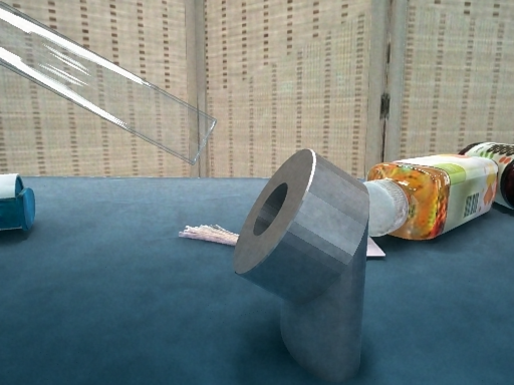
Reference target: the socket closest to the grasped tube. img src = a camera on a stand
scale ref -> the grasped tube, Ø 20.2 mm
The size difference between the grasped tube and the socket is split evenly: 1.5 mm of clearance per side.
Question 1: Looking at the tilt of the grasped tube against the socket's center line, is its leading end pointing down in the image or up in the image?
Up

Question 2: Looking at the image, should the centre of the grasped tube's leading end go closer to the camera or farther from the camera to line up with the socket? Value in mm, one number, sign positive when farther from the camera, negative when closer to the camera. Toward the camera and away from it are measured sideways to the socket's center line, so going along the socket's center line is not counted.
-10.2

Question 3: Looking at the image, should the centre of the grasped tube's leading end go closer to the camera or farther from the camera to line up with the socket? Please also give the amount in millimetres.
10.2 mm closer

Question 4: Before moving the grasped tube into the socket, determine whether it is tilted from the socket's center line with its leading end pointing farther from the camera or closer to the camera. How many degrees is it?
4.1° closer

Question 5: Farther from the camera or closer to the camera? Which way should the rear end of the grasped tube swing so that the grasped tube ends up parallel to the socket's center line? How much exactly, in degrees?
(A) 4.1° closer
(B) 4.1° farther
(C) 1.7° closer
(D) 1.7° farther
A
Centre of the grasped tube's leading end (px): x=205, y=143
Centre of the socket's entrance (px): x=270, y=209
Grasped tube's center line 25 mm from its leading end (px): x=146, y=111
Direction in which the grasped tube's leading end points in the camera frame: [0.87, 0.46, 0.15]
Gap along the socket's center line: 33.0 mm
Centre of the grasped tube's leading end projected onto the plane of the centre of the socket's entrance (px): x=275, y=185
